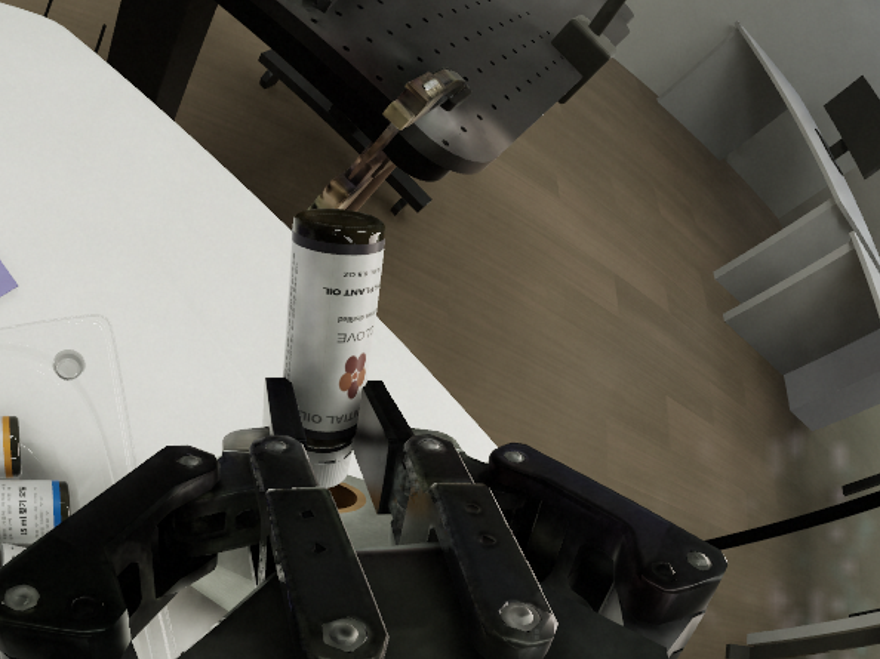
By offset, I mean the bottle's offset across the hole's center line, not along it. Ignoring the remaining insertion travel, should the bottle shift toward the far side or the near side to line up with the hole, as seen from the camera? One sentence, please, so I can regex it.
It should shift toward the far side.

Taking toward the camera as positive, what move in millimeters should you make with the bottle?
-4.8 mm

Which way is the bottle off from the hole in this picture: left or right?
left

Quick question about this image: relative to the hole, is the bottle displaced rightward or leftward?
It's displaced leftward.

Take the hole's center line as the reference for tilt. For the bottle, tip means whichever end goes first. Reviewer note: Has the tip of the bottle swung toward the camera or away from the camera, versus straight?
The tip has swung 17.5° away from the camera.
